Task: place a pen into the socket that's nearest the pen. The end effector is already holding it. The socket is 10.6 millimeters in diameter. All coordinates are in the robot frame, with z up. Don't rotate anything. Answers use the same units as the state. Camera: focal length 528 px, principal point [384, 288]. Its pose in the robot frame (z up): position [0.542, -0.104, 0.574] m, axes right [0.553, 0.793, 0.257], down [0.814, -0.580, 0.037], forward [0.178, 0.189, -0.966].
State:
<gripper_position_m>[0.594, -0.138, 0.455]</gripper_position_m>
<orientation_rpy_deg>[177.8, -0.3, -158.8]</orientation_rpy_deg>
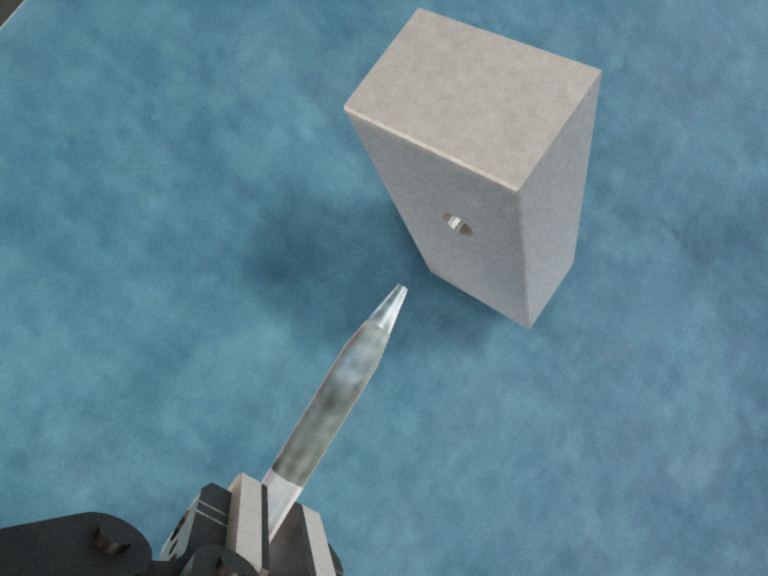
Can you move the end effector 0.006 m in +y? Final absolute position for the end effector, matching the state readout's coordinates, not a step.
[0.594, -0.132, 0.455]
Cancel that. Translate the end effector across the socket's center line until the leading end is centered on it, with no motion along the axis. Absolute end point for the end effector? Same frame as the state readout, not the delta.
[0.598, -0.137, 0.447]
